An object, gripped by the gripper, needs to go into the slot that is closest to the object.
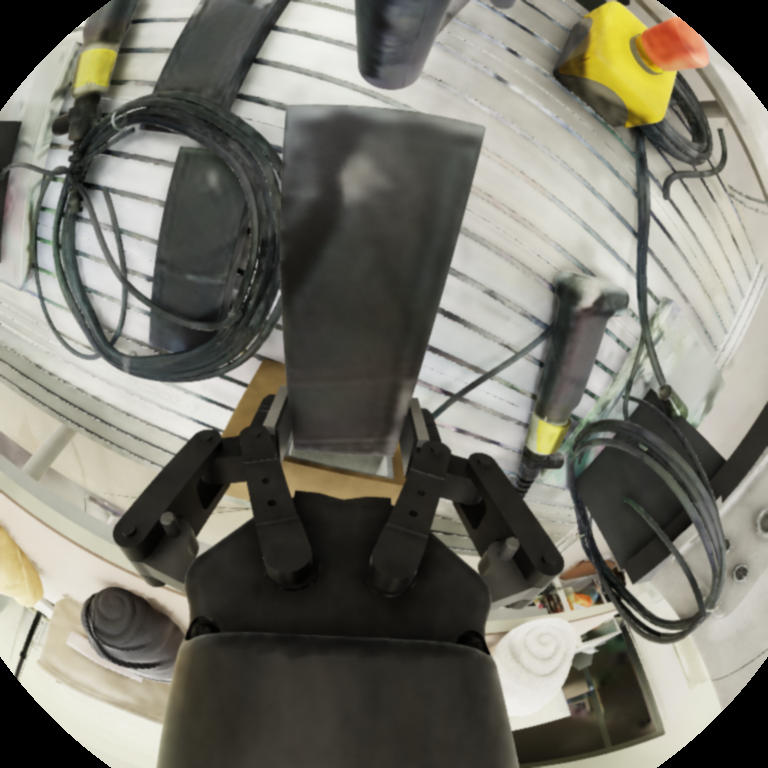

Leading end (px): x=344, y=440
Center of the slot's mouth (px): x=340, y=454
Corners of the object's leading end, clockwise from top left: x=298, y=423, x=393, y=430, x=394, y=457, x=293, y=450
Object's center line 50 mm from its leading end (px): x=347, y=374
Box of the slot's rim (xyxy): [288, 431, 388, 476]
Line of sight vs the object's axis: 35 deg
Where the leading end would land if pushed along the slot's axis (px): x=339, y=454
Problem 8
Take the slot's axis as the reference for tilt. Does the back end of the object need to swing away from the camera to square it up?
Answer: Yes
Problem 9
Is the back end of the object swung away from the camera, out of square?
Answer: No
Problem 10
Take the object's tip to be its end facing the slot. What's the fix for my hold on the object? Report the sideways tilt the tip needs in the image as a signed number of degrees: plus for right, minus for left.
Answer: -10°
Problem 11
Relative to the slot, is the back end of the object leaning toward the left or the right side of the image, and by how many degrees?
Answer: Toward the left side, 10 degrees
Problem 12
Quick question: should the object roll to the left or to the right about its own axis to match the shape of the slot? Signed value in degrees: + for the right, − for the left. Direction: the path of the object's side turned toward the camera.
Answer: -1
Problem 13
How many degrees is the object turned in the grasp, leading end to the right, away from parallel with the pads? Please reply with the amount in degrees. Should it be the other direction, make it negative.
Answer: +2
